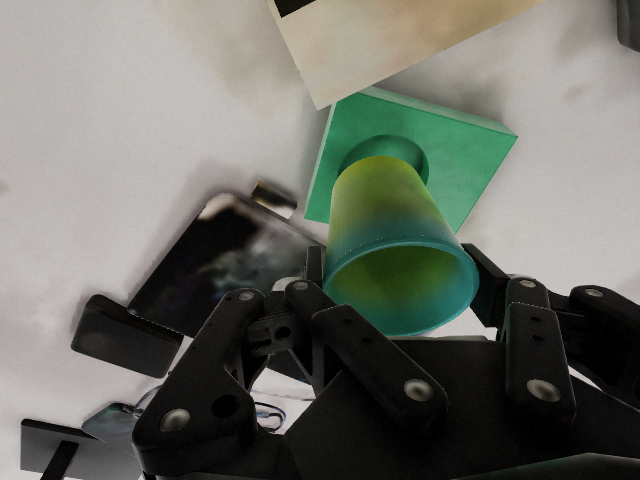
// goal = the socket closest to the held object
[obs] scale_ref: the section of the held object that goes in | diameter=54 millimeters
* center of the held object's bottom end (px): (375, 193)
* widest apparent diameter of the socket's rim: 93 px
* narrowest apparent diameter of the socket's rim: 79 px
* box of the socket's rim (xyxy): [337, 134, 428, 216]
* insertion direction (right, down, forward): [0.01, -0.62, 0.78]
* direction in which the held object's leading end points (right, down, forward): [0.00, -0.69, 0.73]
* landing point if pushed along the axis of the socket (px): (371, 176)
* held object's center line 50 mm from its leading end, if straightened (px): (389, 248)
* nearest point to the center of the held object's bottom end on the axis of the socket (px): (387, 195)

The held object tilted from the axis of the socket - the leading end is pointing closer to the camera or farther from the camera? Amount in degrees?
closer, 4.6°

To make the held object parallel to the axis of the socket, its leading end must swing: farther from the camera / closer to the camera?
farther

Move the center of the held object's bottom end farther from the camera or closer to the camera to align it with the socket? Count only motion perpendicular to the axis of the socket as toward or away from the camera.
farther

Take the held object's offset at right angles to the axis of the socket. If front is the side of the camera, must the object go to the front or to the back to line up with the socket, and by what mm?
To the back, 4 mm.
